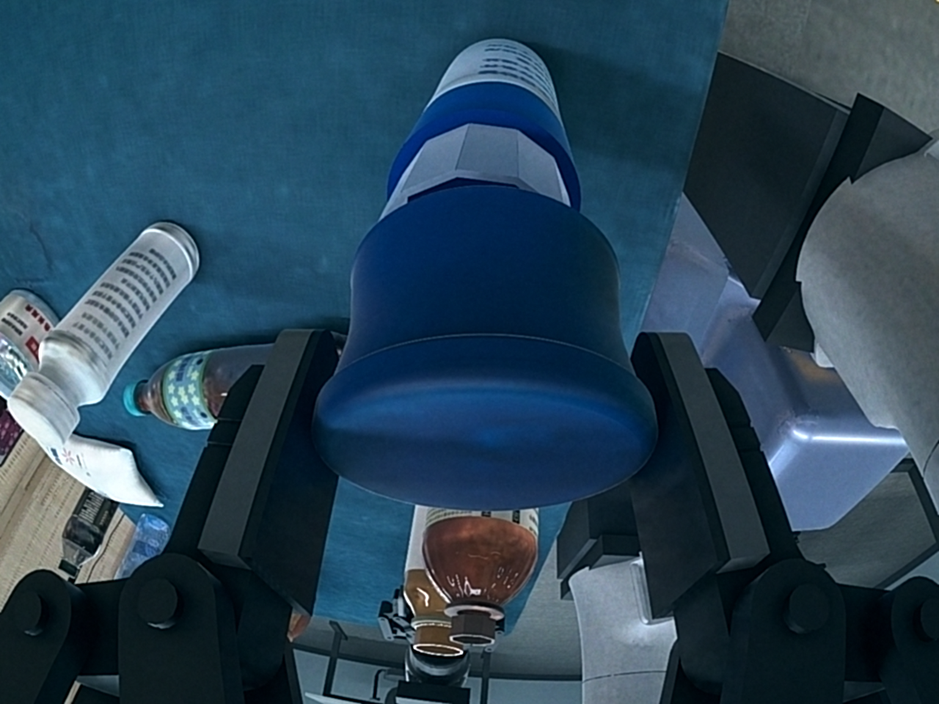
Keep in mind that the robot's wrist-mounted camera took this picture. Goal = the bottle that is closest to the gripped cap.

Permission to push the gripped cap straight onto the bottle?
No. Tilt the gripped cap's back end 4 degrees left and 13 degrees to the near side, pivoting on its leading end. Move the gripped cap 2.5 mm left. Then slide it straight on.
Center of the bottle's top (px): [474, 269]
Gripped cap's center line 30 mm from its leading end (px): [484, 455]
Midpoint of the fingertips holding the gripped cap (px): [484, 393]
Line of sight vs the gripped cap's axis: 49 degrees
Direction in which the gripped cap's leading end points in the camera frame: [0.02, -0.83, 0.56]
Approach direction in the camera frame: [0.08, -0.68, 0.73]
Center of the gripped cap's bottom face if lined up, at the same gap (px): [471, 290]
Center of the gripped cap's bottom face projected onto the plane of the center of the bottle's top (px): [487, 271]
